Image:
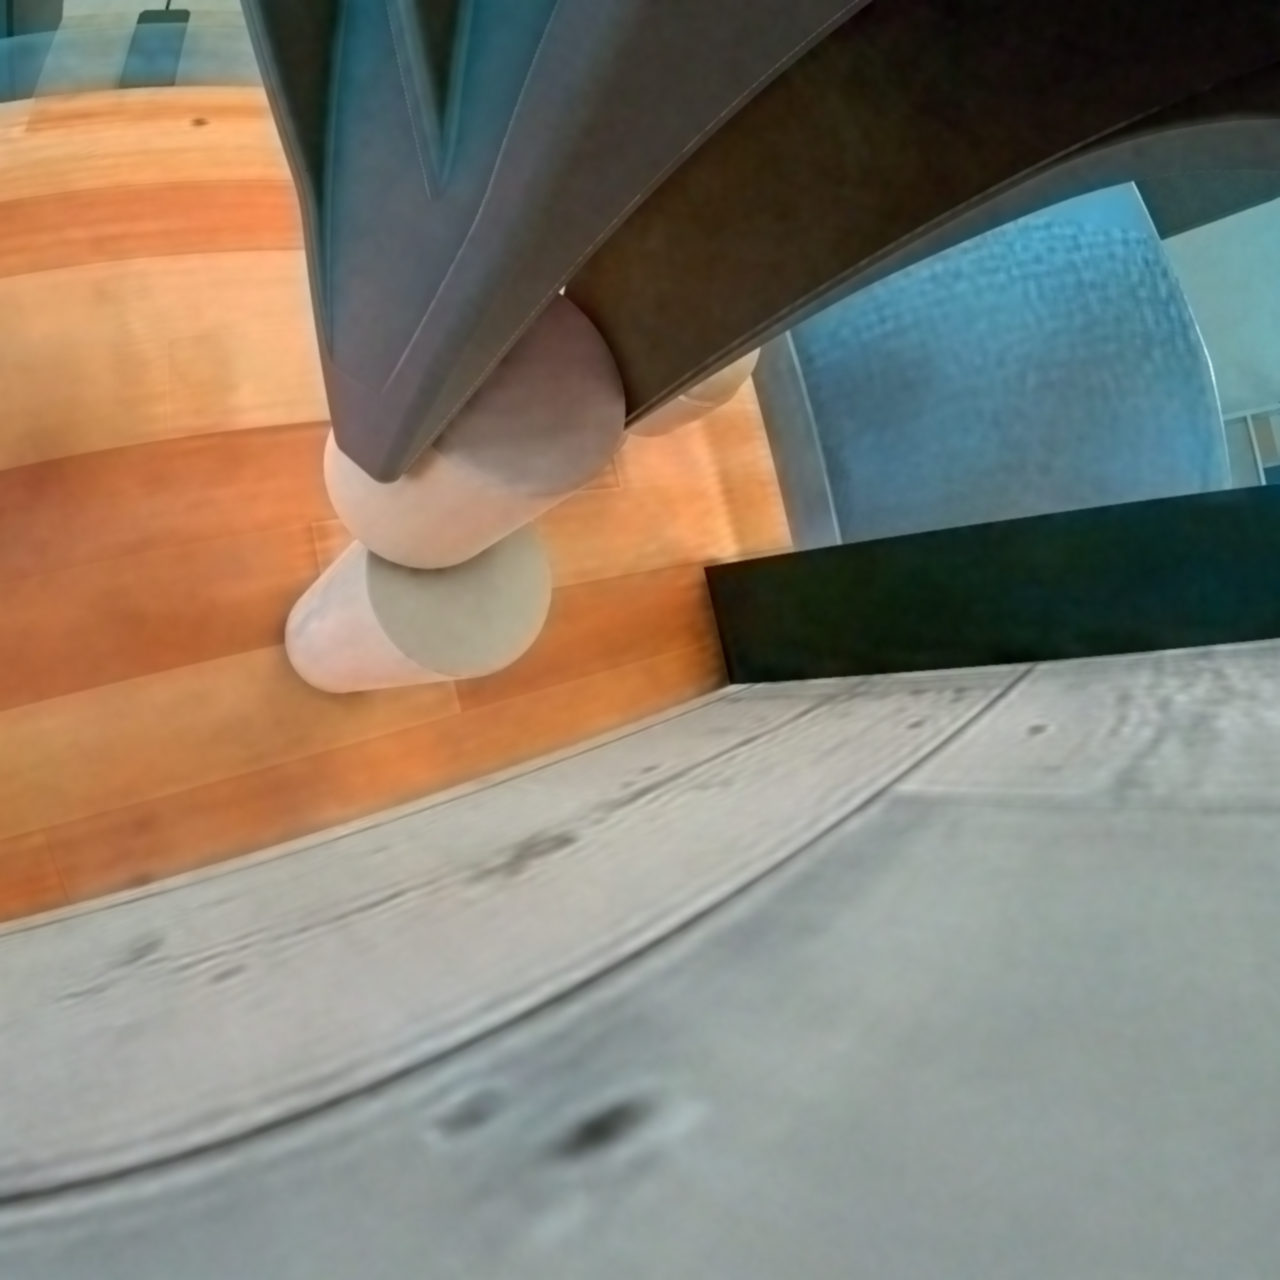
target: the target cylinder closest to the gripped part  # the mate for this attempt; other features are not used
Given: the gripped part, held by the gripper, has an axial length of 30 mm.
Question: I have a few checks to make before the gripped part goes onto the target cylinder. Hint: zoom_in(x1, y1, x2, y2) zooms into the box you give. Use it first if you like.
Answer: zoom_in(180, 20, 810, 650)
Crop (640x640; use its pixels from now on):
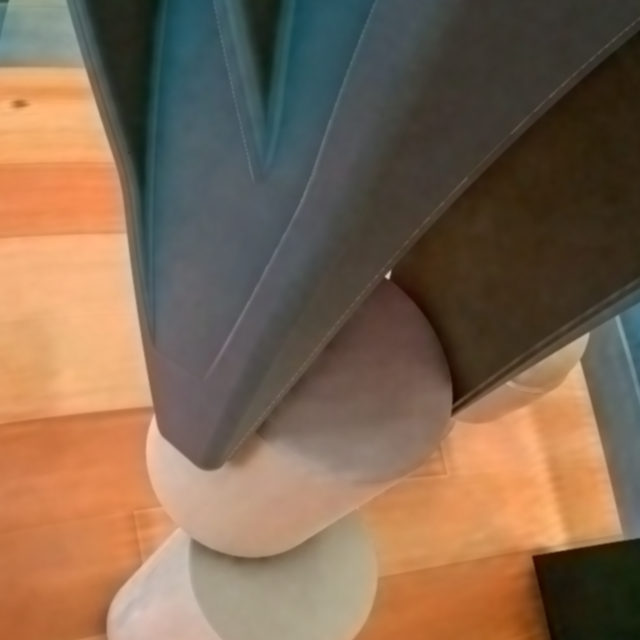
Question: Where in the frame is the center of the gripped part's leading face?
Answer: (245, 457)
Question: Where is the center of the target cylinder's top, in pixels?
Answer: (289, 563)
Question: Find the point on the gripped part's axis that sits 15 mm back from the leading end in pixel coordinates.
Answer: (289, 412)
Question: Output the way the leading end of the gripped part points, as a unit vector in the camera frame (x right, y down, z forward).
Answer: [-0.62, 0.16, 0.77]
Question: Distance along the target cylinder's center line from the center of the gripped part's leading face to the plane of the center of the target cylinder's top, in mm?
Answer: 1.7 mm
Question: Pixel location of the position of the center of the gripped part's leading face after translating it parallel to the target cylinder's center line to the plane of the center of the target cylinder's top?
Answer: (241, 461)
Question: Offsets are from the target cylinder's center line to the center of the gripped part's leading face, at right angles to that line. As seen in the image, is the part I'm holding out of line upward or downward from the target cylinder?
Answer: upward
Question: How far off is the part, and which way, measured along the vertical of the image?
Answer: 13.8 mm toward the top
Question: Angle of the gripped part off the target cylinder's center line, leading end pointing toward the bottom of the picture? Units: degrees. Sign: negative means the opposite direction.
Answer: 4
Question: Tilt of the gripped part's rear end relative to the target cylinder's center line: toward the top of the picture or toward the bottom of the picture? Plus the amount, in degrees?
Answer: 4° up
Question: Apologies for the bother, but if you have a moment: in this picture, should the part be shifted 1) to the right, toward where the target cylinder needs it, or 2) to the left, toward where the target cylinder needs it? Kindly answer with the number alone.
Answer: 1
